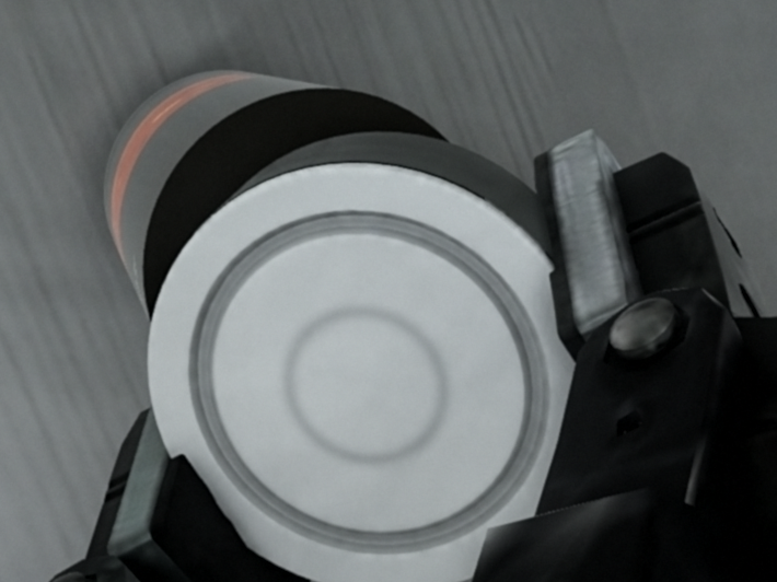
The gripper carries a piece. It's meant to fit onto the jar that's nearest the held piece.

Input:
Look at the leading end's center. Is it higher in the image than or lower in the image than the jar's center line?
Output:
Lower
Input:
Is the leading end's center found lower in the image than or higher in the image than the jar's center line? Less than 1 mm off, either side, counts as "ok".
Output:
Lower
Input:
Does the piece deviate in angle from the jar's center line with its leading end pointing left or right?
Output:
Right
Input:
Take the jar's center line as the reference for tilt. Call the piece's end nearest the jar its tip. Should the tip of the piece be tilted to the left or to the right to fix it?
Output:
The tip should be tilted to the left.
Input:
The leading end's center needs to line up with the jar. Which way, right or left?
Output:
Left
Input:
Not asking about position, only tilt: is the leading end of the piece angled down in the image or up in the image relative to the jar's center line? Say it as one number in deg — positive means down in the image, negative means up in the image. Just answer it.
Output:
-9
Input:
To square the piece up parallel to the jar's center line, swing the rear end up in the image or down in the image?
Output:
Up
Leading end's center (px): (390, 338)
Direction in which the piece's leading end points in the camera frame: [0.22, -0.27, 0.94]
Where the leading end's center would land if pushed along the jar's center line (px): (334, 294)
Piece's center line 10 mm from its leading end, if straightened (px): (416, 359)
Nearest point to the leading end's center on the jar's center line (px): (378, 308)
